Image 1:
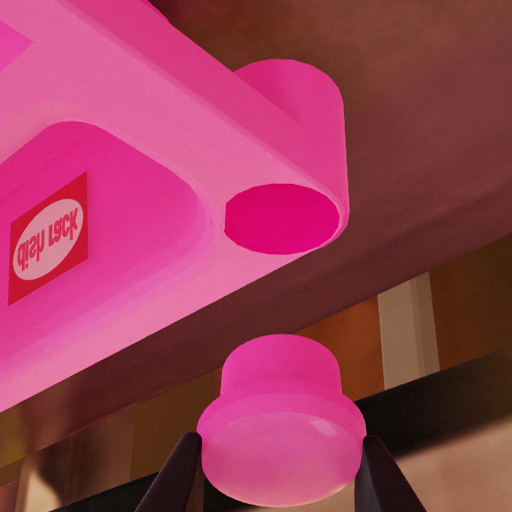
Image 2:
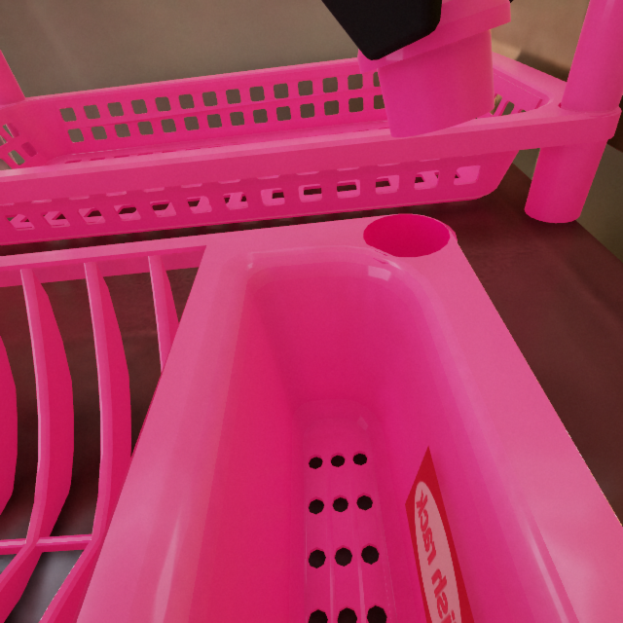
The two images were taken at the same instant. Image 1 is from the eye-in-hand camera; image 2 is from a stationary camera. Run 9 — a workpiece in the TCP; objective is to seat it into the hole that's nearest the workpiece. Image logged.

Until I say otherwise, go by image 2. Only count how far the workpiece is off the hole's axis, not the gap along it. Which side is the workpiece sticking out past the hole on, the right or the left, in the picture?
right
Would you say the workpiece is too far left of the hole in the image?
No
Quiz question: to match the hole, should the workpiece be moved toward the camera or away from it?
Away from it
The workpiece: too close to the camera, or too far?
Too close
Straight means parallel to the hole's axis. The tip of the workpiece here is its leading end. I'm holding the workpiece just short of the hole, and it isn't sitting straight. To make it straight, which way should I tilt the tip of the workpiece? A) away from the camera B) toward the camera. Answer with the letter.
A
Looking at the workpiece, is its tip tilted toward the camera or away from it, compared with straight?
toward
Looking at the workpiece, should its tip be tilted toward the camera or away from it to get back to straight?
away
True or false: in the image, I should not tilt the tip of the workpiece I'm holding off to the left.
False
